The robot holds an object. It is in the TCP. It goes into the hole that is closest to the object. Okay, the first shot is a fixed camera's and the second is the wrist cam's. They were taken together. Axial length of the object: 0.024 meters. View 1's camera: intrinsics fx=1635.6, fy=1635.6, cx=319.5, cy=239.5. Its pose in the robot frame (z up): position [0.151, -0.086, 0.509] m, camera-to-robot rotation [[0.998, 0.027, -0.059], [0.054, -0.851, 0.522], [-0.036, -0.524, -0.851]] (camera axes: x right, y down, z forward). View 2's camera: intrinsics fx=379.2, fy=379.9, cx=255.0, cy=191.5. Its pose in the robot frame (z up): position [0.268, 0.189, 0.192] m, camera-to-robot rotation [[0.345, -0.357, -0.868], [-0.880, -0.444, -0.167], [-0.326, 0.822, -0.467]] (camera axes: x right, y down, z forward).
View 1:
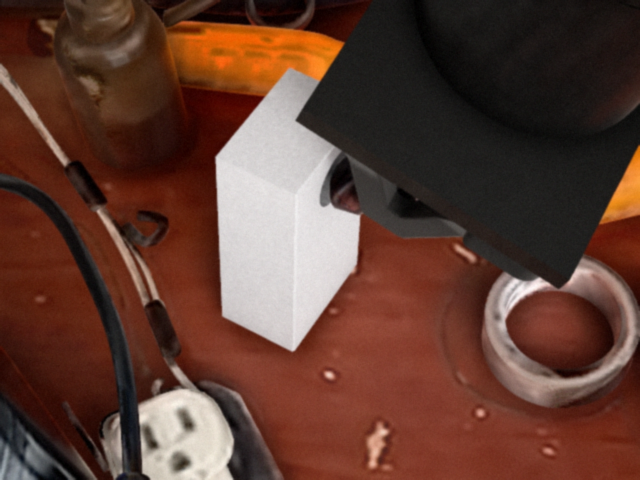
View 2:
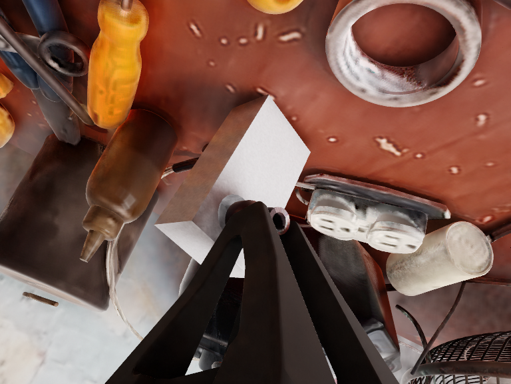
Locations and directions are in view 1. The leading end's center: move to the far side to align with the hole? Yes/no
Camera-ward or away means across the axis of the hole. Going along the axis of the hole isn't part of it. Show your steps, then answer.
View 1: leading end at (340, 179), hole at (336, 176)
View 2: leading end at (239, 221), hole at (235, 217)
Let g be the gap along the axis, d the offset away from view 1's camera, and s the offset downward in view 1
s ≈ 0.5 mm
In view 1 it looks 1.2 mm out along the axis: 0.95 g + 0.3 d = 1.2
In view 2 it looks 1.7 mm across the axis (down is positive): -0.99 d + 0.11 s = 1.7
Solving: g = 1.8 mm, d = -1.7 mm
So: yes

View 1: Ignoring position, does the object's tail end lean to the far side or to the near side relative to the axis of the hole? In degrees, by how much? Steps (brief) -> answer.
Leading end at (340, 179)
10 mm back along its center line: (372, 189)
If it were straight, that would be at (371, 194)
The difference has a component of 0.8 px to the near side
At about 1.0 px/mm, that's 0.8 / 1.0 = 0.8 mm
Its tail end leans asin(0.8 / 10) = 5° that way, so its leading end points to the far side
So: near side, 5°

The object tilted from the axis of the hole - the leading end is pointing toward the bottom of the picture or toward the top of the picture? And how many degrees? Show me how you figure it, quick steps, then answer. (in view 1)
Leading end at (340, 179)
10 mm back along its center line: (372, 189)
If it were straight, that would be at (371, 194)
The difference has a component of 4.4 px toward the top of the picture
At about 3.65 px/mm, that's 4.4 / 3.65 = 1.2 mm
Its tail end leans asin(1.2 / 10) = 7° that way, so its leading end points toward the bottom of the picture
So: down, 7°
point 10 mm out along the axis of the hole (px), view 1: (368, 190)
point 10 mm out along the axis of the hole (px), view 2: (253, 215)
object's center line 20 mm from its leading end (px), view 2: (272, 222)
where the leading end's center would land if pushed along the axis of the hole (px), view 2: (236, 221)
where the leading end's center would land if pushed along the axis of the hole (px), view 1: (334, 177)

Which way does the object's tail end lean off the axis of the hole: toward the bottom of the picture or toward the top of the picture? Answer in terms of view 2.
down

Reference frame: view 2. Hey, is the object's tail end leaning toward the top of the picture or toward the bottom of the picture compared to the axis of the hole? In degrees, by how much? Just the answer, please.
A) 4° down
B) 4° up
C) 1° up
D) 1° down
A

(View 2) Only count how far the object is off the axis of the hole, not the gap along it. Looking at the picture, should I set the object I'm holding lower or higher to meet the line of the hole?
higher
